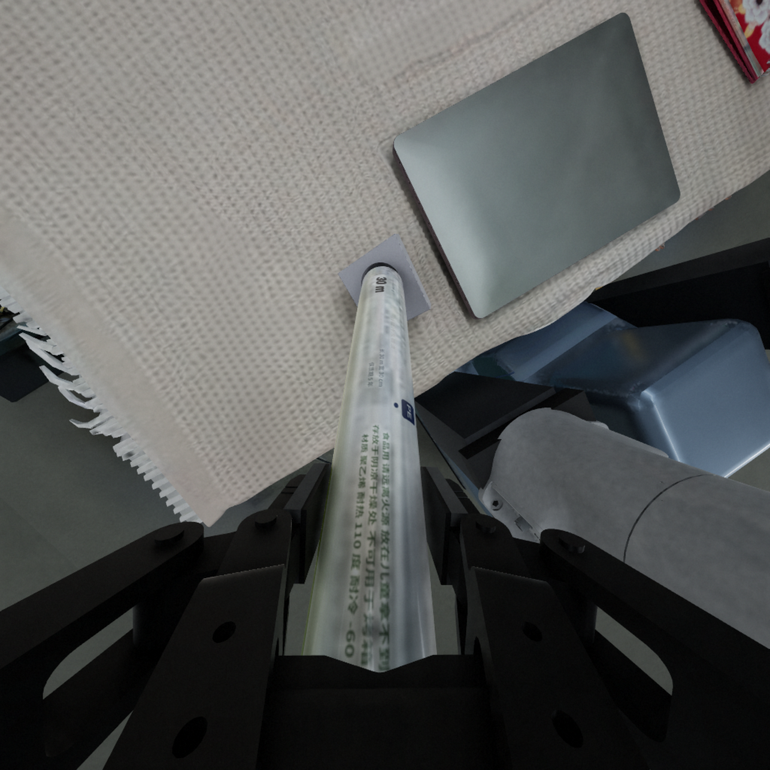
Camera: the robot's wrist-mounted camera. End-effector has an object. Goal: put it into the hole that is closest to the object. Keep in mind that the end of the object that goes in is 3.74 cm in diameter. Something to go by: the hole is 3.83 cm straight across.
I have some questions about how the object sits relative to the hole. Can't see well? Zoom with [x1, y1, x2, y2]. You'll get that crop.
[260, 230, 420, 390]
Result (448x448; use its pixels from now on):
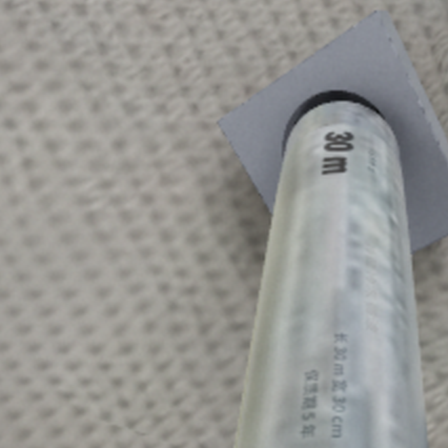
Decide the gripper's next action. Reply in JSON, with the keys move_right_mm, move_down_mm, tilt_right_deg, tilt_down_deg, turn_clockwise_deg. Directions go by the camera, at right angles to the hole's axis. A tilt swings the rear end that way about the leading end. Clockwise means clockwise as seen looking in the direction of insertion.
{"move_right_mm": -2.9, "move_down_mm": -0.1, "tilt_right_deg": -10, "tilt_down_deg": -17, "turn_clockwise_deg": 0}
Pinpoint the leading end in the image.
(342, 158)
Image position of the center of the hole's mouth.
(337, 154)
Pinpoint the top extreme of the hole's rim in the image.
(337, 90)
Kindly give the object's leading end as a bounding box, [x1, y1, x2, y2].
[285, 99, 399, 210]
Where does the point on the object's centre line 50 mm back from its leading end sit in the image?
(339, 244)
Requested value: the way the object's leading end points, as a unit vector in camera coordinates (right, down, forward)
[0.01, -0.75, 0.66]
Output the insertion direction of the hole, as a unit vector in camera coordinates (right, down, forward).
[0.20, -0.51, 0.84]
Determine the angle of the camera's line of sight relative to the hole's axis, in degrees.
15.0°
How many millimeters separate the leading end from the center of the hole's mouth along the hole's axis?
Hard to tell at this size: probably 0 to 18 mm. A closer look would help.
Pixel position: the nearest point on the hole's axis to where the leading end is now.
(333, 157)
